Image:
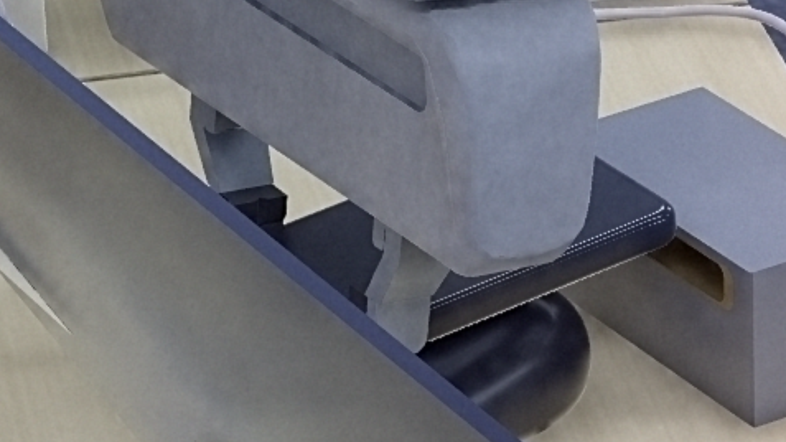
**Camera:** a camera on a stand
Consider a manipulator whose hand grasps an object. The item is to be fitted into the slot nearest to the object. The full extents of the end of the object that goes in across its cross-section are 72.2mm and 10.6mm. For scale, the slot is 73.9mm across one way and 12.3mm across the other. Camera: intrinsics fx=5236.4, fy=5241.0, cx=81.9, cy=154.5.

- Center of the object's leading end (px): (615, 177)
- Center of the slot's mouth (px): (651, 238)
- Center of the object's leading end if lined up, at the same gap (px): (643, 241)
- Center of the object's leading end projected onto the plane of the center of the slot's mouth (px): (624, 175)
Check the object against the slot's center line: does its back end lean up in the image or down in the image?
Down
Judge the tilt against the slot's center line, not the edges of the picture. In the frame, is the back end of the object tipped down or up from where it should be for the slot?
down
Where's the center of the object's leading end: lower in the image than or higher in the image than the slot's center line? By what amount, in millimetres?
20 mm higher
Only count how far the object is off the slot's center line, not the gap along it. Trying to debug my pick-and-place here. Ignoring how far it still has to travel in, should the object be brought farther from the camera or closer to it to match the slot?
Closer
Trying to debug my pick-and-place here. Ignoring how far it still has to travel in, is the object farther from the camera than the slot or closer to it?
Farther
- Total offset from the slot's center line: 20 mm
